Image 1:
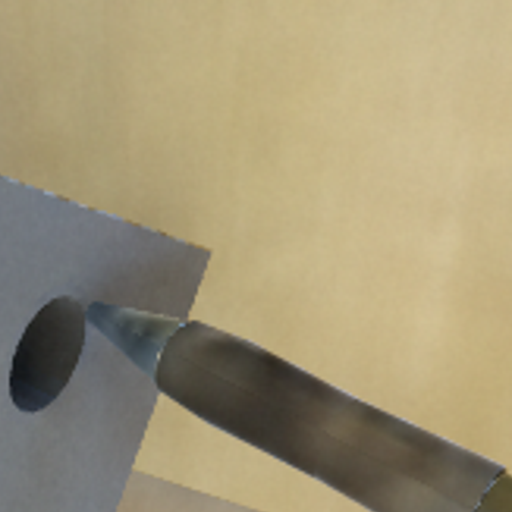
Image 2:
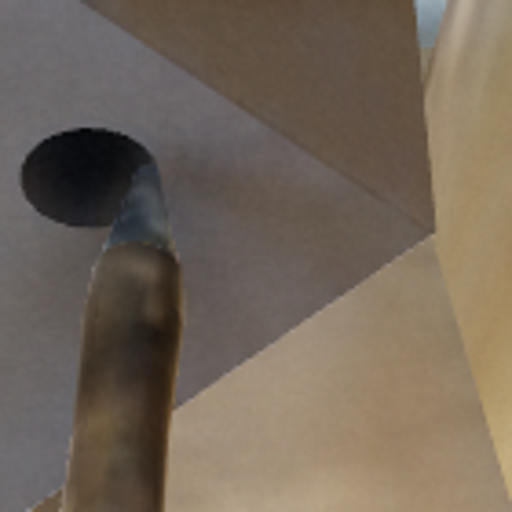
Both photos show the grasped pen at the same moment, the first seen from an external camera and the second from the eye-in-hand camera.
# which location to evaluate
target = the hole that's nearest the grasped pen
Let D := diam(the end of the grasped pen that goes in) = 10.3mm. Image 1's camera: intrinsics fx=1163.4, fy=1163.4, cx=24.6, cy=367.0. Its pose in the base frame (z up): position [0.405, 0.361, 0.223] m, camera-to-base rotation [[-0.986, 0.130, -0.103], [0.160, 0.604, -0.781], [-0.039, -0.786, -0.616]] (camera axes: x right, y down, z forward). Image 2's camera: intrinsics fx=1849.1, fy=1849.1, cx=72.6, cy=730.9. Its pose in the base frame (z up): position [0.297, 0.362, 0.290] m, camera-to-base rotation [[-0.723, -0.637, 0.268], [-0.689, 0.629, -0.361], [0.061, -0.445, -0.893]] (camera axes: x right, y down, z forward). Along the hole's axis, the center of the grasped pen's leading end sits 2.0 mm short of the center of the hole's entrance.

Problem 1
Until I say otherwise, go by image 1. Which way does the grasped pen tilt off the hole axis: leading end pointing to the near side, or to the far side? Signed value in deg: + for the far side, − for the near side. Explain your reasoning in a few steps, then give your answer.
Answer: If it were straight, the grasped pen would be seen about 62° from end-on
It's seen about 60° from end-on
Its rear end leans 62 - 60 = 2° to the near side, so its leading end points to the far side
=> 2

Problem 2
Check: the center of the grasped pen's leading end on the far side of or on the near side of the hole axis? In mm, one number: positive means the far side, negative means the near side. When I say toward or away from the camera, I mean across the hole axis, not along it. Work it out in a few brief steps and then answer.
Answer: Image 1: leading end at (90, 310), hole at (48, 354)
Image 2: leading end at (147, 171), hole at (90, 180)
Let g be the gap along the axis, d the offset away from image 1's camera, and s the offset downward in image 1
s ≈ -6.9 mm
In image 1 it looks 2.5 mm out along the axis: 0.87 g + 0.49 d + 0.01 s = 2.5
In image 2 it looks 6.1 mm across the axis (right is positive): 0.69 d - 0.72 s = 6.1
Solving: g = 2.0 mm, d = 1.6 mm
=> 1.6

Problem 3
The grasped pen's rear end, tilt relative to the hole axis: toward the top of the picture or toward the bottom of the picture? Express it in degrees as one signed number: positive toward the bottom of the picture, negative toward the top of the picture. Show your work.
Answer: Leading end at (90, 310)
30 mm back along its center line: (307, 422)
If it were straight, that would be at (318, 402)
The difference has a component of 22.7 px toward the bottom of the picture
At about 9.34 px/mm, that's 22.7 / 9.34 = 2.4 mm
Its rear end leans asin(2.4 / 30) = 5° that way, so its leading end points toward the top of the picture
=> 5
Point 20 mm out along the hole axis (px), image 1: (191, 417)
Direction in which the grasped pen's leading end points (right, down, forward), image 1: [-0.74, -0.43, 0.52]
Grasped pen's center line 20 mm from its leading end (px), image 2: (133, 325)
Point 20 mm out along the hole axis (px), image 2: (87, 327)
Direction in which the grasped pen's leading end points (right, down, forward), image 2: [0.09, -0.91, 0.41]
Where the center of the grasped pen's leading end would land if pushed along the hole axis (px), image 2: (147, 156)
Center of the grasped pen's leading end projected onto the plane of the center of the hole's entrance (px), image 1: (77, 304)

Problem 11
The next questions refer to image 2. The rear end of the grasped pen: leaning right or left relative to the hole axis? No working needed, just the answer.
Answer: Left
